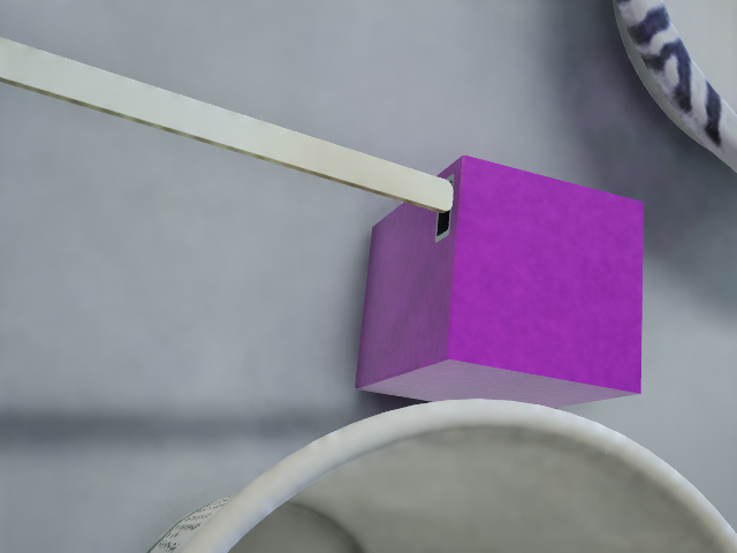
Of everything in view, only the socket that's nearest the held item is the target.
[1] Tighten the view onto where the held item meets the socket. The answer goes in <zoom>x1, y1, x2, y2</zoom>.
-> <zoom>350, 100, 550, 300</zoom>
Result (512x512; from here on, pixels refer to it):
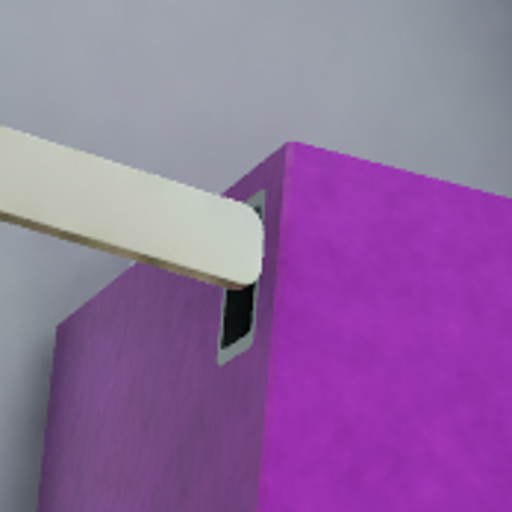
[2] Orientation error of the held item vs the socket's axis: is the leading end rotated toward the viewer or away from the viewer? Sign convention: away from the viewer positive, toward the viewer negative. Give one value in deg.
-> 8
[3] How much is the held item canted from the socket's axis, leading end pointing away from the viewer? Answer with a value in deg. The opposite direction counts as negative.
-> 8
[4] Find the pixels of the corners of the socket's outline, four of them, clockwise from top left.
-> [231, 225], [261, 203], [250, 332], [220, 351]
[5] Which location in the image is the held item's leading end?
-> [258, 253]
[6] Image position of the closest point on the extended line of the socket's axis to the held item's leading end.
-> [207, 269]
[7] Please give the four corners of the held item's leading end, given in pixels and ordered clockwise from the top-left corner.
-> [254, 217], [265, 210], [263, 289], [252, 295]
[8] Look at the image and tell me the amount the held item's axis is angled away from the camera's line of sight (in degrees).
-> 60 degrees
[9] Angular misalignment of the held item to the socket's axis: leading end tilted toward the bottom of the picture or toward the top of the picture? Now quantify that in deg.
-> down, 3 degrees
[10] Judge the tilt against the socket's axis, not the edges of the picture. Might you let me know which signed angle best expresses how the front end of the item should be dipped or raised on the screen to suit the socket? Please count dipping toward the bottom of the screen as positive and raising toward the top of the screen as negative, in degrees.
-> -3°
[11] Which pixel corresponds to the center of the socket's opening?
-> [241, 277]
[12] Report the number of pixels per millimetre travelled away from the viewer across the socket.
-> 4.7
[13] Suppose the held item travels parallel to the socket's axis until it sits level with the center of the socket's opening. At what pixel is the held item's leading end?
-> [294, 261]
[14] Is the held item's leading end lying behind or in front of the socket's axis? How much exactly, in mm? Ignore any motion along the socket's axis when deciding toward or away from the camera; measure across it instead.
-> in front, 9.7 mm
